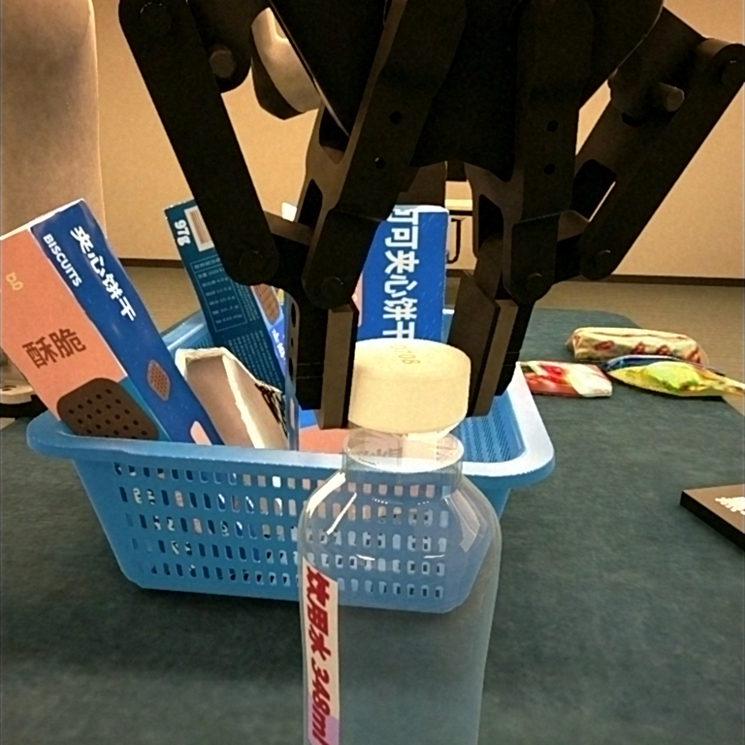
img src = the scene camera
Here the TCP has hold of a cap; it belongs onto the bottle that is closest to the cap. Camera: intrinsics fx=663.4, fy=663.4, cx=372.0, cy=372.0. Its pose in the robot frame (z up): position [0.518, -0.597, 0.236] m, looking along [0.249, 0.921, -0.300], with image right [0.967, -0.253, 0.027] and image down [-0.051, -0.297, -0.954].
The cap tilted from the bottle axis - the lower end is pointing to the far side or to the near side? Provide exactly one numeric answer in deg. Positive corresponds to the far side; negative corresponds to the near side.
0.3

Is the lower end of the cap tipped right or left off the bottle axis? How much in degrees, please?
0.4° left
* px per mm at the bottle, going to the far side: 1.3

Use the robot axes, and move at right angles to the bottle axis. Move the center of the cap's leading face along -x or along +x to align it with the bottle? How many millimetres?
0.0 mm
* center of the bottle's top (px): [403, 419]

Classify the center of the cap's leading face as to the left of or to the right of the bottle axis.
left

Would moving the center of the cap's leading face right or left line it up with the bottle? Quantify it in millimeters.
0.7 mm right
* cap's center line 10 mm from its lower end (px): [403, 376]

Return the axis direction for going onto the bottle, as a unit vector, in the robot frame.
[0.00, 0.00, -1.00]
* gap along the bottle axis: 1.6 mm

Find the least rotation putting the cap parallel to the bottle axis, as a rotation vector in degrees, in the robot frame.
[0, 0, 0]
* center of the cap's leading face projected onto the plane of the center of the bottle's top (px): [401, 415]
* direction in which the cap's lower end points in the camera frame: [-0.03, 0.95, 0.31]
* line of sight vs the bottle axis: 68.6°

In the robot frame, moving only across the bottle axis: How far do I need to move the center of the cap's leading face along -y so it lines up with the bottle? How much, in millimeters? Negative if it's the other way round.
2.4

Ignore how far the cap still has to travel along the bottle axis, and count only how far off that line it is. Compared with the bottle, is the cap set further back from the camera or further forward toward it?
Further back

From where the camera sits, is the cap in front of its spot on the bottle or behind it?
behind
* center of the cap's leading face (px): [401, 410]
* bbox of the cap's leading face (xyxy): [338, 389, 466, 435]

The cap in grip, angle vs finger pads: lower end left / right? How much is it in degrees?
0.2° right
